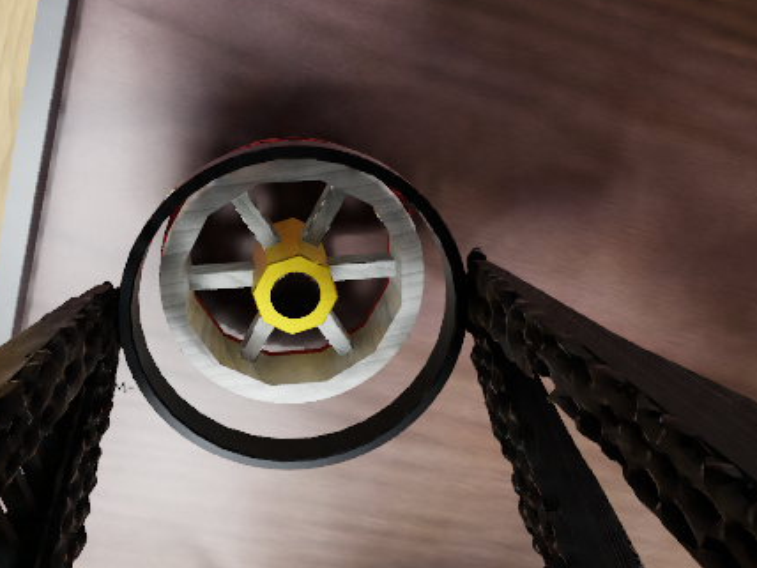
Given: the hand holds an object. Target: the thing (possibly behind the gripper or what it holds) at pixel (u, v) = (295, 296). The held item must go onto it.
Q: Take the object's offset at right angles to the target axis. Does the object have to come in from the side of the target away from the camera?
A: No
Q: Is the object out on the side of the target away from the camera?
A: No
